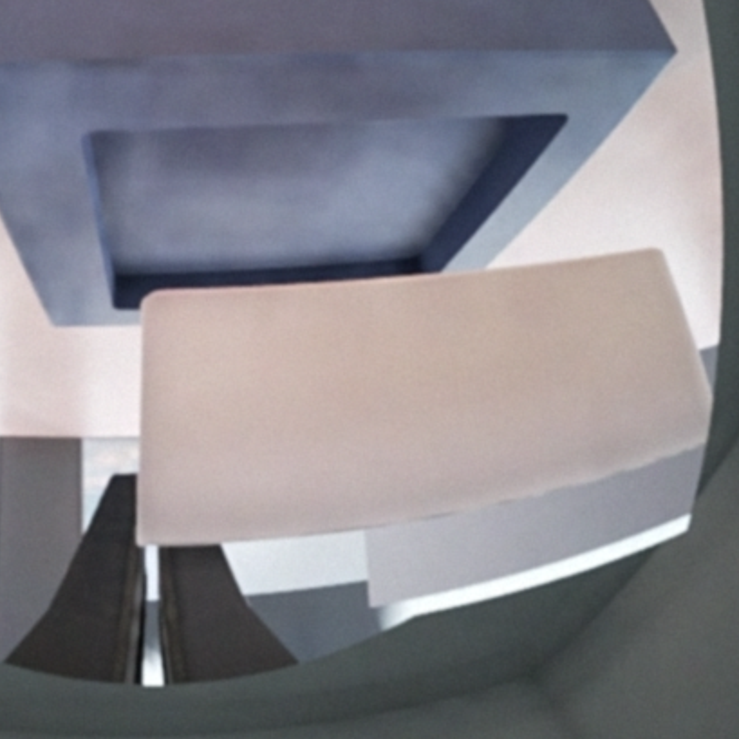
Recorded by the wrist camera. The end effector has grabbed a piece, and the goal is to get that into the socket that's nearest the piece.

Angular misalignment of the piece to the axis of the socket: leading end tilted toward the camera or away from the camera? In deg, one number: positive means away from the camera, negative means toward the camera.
1
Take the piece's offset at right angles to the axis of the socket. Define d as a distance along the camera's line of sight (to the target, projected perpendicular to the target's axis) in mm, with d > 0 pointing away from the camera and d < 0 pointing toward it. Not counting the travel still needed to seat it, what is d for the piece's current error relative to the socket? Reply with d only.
-4.5
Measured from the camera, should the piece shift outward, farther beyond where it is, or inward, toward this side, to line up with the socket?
Outward
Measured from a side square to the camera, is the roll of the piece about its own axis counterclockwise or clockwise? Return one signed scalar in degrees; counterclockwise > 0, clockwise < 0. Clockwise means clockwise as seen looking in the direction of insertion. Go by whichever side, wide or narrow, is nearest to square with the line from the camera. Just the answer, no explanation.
-18
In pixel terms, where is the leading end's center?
(367, 355)
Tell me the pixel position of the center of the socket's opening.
(305, 236)
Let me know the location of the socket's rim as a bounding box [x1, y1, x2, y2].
[78, 112, 574, 310]
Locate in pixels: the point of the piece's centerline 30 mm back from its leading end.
(385, 509)
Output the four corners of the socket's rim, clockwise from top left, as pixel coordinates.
(78, 130), (574, 112), (424, 290), (112, 310)
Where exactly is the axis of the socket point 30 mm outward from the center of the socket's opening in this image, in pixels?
(323, 372)
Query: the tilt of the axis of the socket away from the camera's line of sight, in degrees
67°
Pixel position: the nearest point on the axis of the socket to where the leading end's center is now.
(322, 367)
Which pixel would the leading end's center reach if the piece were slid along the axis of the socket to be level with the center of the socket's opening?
(345, 220)
